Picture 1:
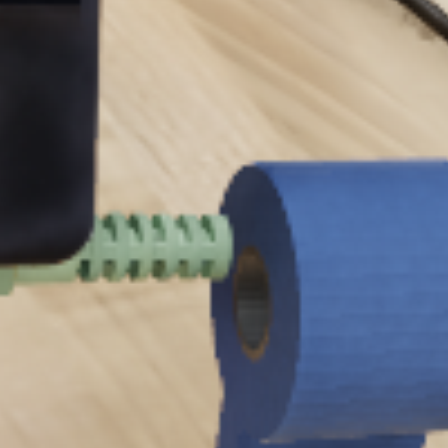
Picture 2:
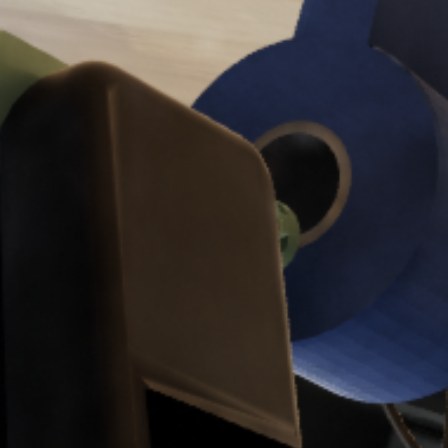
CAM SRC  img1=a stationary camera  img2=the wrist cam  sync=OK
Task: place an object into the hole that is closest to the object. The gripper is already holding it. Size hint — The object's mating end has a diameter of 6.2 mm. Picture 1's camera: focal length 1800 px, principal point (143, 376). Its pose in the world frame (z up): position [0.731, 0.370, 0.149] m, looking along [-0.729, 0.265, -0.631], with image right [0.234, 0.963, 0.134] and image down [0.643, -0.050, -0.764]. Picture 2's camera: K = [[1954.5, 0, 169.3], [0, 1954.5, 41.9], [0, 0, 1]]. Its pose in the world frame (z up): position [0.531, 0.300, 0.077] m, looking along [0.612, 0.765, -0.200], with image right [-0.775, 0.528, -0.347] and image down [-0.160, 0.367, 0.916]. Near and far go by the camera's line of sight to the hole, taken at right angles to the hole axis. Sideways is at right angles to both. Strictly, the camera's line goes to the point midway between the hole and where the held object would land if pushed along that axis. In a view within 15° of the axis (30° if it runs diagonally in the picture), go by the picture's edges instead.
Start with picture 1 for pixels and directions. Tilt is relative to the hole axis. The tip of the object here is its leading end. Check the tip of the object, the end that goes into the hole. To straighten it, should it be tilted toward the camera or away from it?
Toward the camera
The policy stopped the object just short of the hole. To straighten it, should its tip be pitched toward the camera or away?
Its tip should be pitched toward the camera.
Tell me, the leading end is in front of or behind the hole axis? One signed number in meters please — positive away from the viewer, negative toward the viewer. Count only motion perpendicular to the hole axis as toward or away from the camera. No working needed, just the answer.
-0.0016
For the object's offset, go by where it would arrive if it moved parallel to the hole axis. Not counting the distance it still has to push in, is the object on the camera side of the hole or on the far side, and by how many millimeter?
On the camera side, 1.6 mm.
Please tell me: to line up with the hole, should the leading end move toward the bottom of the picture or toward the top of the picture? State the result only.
down
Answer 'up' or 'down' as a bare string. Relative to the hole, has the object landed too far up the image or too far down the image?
up
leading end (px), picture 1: (221, 247)
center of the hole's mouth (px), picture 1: (251, 303)
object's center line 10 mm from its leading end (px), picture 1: (111, 247)
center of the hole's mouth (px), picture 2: (290, 185)
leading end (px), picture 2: (267, 239)
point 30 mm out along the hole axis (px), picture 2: (62, 37)
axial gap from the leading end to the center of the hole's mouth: 0.0032 m
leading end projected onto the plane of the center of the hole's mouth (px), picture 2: (287, 251)
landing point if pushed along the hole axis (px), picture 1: (255, 245)
